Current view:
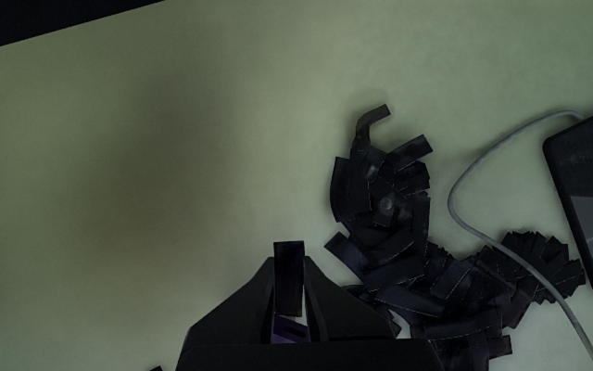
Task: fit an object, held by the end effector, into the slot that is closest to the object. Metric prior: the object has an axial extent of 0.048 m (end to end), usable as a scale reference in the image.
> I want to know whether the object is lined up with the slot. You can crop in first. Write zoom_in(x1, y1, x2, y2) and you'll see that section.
zoom_in(230, 201, 400, 371)
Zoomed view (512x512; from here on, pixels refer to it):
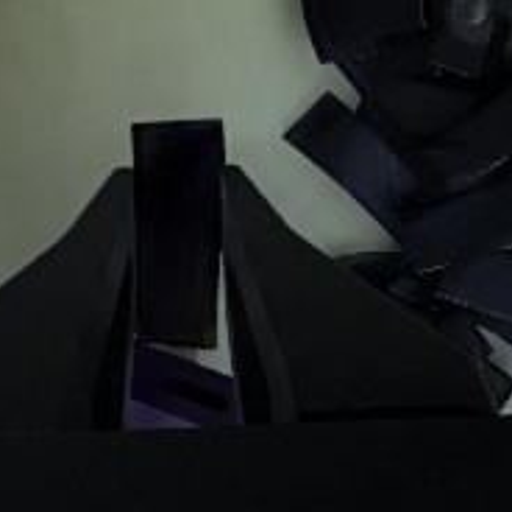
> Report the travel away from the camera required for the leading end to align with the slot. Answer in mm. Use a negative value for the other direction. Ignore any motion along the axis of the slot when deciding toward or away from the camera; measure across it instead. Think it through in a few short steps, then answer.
Leading end at [176, 346], slot at [181, 388]
Gap along the axis ≈ 2.9 mm
Pushed straight in, it lands at [171, 358]
Its miss has a component of 23.5 px further from the camera
Scale that way ≈ 4.16 px/mm
Offset = 23.5 / 4.16 = 5.6 mm
=> -5.6
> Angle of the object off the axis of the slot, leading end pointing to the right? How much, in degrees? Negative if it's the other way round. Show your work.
Leading end at [176, 346]
30 mm back along its center line: [181, 210]
If it were straight, that would be at [224, 220]
The difference has a component of 44.1 px to the left
At about 5.78 px/mm, that's 44.1 / 5.78 = 7.6 mm
Its tail end leans asin(7.6 / 30) = 15° that way, so its leading end points to the right
=> 15
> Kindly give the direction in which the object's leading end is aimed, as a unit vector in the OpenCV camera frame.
[-0.04, 0.93, 0.36]
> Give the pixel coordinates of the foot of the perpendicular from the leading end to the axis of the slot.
[185, 376]
